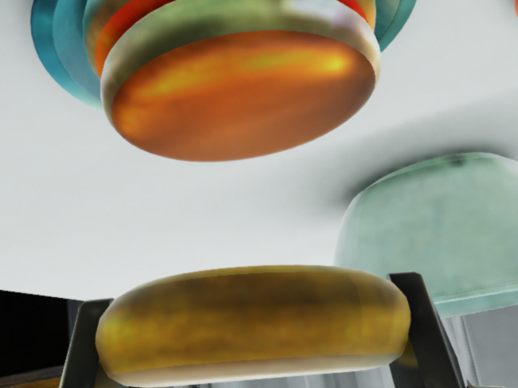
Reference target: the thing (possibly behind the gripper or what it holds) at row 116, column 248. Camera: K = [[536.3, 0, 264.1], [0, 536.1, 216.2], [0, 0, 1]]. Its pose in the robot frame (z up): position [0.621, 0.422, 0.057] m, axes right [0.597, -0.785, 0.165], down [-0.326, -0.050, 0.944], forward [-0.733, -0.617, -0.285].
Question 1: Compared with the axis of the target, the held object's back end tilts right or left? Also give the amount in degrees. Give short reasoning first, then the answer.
Leading end at (252, 287)
10 mm back along its center line: (255, 333)
If it were straight, that would be at (260, 333)
The difference has a component of 4.2 px left
At about 4.68 px/mm, that's 4.2 / 4.68 = 0.9 mm
Its back end leans asin(0.9 / 10) = 5° that way, so its leading end points right
Final answer: Left, 5 degrees
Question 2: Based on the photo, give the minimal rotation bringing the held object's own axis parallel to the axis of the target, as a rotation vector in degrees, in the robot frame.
[5, 2, 0]
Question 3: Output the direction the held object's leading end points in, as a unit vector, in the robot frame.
[0.04, -0.08, -1.00]
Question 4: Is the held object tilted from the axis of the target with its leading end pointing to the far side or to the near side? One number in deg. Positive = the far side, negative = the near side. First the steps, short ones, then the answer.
If it were straight, the held object would be seen about 81° from end-on
It's seen about 80° from end-on
Its back end leans 81 - 80 = 1° to the near side, so its leading end points to the far side
Final answer: 1
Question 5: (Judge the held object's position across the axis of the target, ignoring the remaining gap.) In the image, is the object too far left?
Yes
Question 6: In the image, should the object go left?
No
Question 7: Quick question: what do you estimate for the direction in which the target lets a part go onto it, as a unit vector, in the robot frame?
[0.00, 0.00, -1.00]
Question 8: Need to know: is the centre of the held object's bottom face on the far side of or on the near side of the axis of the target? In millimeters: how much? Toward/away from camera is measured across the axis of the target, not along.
Near side, 4.0 mm
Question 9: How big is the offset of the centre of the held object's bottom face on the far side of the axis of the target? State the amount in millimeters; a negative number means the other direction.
-4.0
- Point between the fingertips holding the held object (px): (253, 296)
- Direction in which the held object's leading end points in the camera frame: [-0.08, -0.95, 0.30]
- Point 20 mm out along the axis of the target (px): (261, 191)
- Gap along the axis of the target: 43.0 mm
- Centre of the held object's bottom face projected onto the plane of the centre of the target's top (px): (224, 112)
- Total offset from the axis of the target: 6.8 mm
